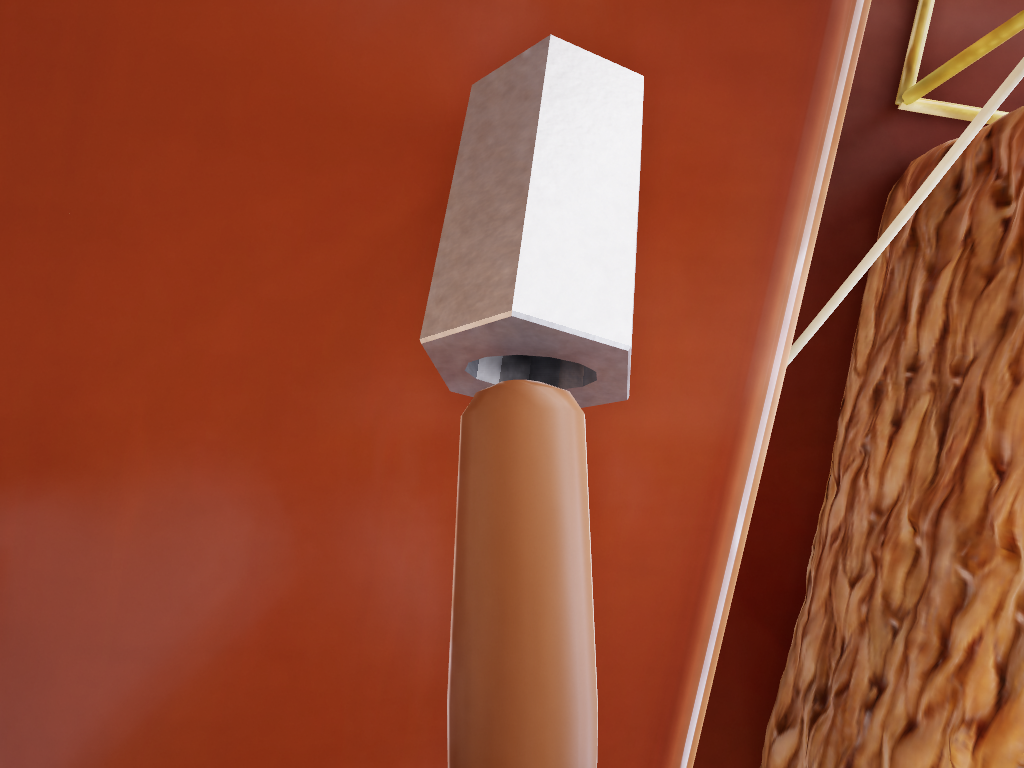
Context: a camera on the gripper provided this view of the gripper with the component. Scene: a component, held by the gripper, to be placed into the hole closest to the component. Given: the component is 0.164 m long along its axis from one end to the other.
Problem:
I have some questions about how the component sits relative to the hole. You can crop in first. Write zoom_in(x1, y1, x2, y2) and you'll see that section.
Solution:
zoom_in(270, 160, 800, 690)
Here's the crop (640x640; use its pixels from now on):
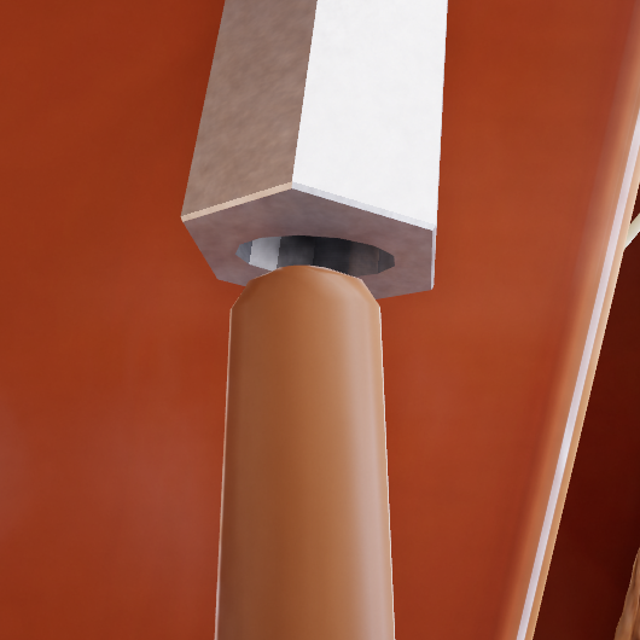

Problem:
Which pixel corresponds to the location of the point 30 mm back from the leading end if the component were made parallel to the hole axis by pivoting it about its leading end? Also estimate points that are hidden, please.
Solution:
(267, 561)

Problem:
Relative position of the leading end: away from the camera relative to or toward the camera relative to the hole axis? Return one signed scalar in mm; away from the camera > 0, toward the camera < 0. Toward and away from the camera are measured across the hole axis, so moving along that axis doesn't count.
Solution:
-3

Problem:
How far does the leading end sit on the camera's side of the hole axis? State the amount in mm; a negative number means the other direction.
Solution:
3

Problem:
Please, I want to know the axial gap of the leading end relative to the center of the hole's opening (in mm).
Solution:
4 mm

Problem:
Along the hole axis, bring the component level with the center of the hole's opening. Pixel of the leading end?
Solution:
(307, 244)

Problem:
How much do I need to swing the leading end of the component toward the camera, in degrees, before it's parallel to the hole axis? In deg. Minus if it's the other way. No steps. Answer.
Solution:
-12

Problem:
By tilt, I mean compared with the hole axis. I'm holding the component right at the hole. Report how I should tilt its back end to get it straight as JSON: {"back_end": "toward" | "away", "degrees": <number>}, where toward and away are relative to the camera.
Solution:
{"back_end": "toward", "degrees": 12}

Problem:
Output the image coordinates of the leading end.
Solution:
(304, 274)

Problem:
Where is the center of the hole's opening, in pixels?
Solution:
(313, 257)

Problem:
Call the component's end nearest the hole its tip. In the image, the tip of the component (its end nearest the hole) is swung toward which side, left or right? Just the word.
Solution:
left

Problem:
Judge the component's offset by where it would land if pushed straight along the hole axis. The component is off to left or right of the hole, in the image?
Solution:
Left

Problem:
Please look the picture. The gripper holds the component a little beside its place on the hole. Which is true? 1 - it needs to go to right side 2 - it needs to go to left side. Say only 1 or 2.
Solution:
1

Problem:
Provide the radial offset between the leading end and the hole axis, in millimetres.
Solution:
4 mm
